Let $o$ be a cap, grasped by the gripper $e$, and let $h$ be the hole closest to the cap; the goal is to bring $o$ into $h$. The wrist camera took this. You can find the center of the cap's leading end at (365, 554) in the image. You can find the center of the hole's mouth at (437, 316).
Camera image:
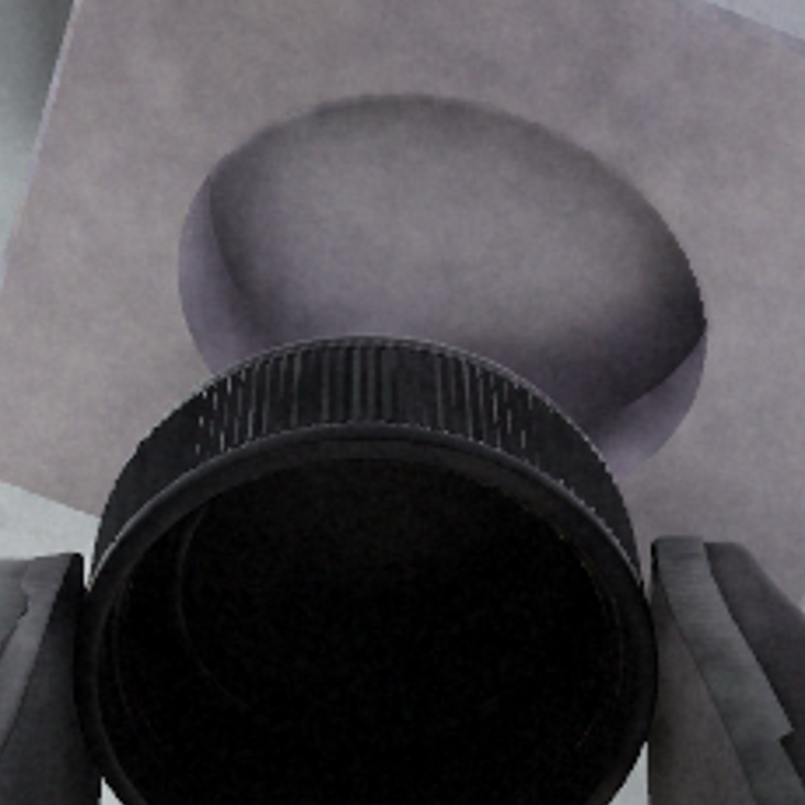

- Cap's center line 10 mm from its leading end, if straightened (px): (323, 686)
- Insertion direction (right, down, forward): [0.22, -0.68, 0.70]
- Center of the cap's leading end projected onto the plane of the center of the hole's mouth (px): (434, 336)
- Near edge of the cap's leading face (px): (424, 328)
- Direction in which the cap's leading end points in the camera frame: [-0.01, -0.52, 0.85]
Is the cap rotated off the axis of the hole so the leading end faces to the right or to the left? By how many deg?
Left, 10 degrees
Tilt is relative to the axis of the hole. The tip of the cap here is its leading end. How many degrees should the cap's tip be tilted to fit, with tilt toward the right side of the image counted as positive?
10°
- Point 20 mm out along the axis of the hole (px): (362, 550)
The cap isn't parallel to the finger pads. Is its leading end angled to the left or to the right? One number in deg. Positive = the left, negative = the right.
0
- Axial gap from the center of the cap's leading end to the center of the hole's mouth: 18.7 mm
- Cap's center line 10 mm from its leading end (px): (365, 659)
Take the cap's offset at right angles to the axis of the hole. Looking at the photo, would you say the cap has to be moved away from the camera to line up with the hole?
No
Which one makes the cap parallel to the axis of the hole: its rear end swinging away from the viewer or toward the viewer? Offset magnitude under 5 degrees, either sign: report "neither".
Away
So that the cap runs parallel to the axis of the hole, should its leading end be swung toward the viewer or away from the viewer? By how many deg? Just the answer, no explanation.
Toward, 15 degrees
